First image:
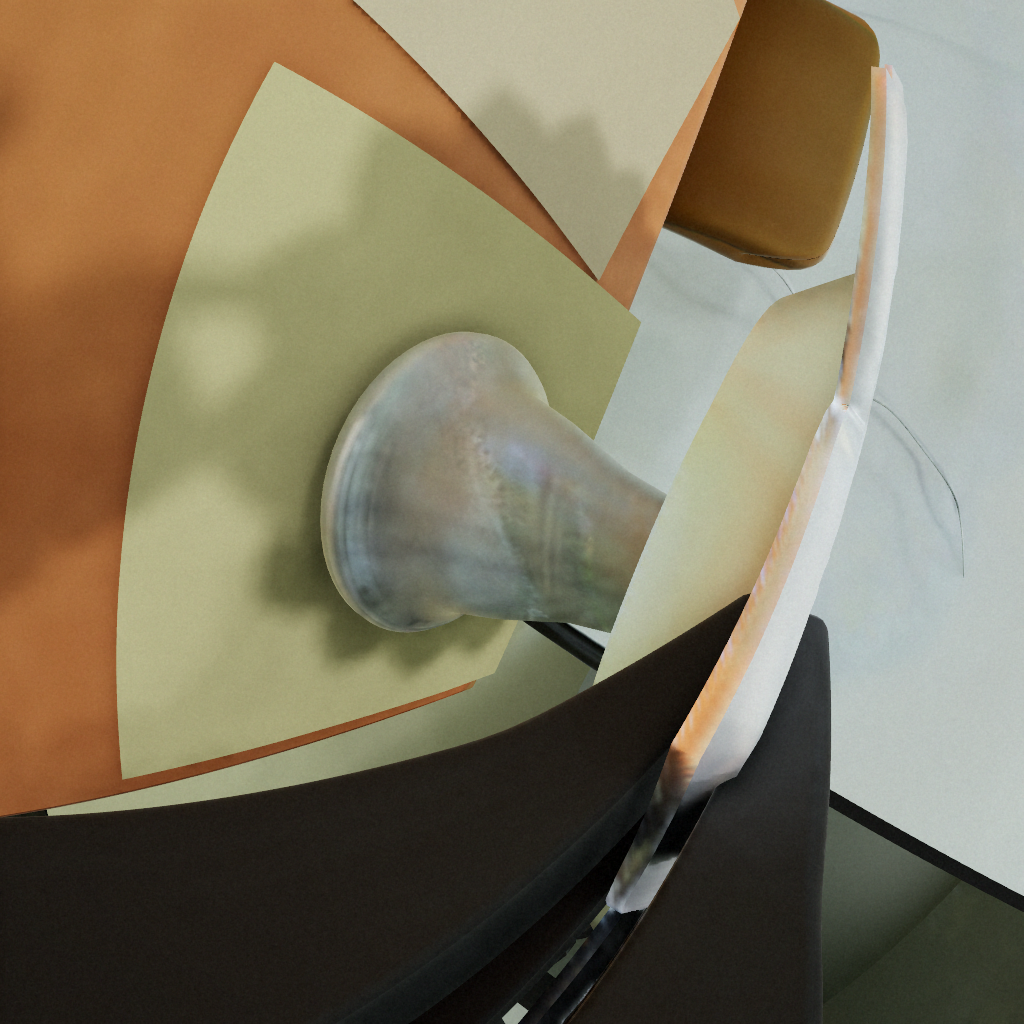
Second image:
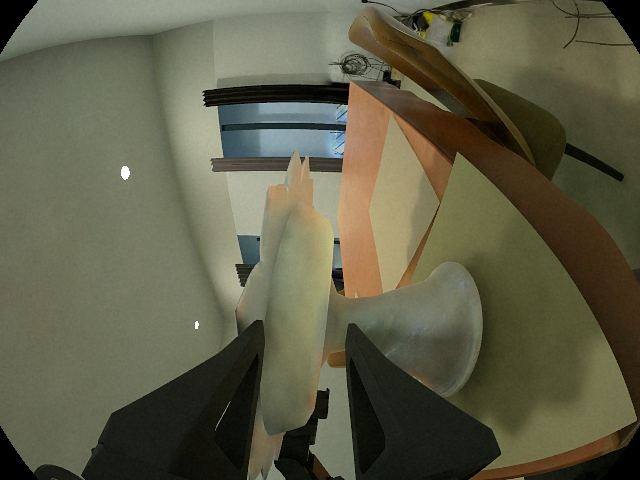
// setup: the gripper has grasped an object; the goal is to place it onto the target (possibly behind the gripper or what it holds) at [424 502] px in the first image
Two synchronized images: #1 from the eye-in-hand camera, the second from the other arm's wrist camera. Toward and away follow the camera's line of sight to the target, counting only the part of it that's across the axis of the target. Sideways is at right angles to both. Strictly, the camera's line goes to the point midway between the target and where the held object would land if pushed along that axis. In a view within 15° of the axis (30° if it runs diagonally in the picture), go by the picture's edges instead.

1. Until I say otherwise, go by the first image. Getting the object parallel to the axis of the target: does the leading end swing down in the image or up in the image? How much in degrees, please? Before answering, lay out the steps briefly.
Leading end at (449, 486)
50 mm back along its center line: (537, 522)
If it were straight, that would be at (532, 535)
The difference has a component of 13.7 px up in the image
At about 2.45 px/mm, that's 13.7 / 2.45 = 5.6 mm
Its back end leans asin(5.6 / 50) = 6° that way, so its leading end points down in the image
=> Up, 6°
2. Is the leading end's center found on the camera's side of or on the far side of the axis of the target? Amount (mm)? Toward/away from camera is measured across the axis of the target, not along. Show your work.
The first image: leading end at (449, 486), target at (424, 502)
The second image: leading end at (445, 329), target at (459, 338)
Let g be the gap along the axis, d the offset away from the first image's camera, and s the offset downward in the first image
s ≈ -12.2 mm
In the first image it looks 5.9 mm out along the axis: 0.76 g + 0.64 d + 0.02 s = 5.9
In the second image it looks 14.1 mm out along the axis: 0.84 g - 0.54 d - 0.07 s = 14.1
Solving: g = 12.4 mm, d = -5.2 mm
=> Camera's side, 5.2 mm
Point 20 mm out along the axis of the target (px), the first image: (452, 520)
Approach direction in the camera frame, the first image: [-0.74, -0.42, 0.52]
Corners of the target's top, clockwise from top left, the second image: (456, 150), (637, 421), (428, 474), (397, 307)
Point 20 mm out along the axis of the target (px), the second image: (442, 340)
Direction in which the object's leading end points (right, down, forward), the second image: [0.99, 0.11, -0.05]
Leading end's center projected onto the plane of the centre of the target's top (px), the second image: (455, 328)
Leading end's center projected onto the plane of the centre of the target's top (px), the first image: (432, 476)
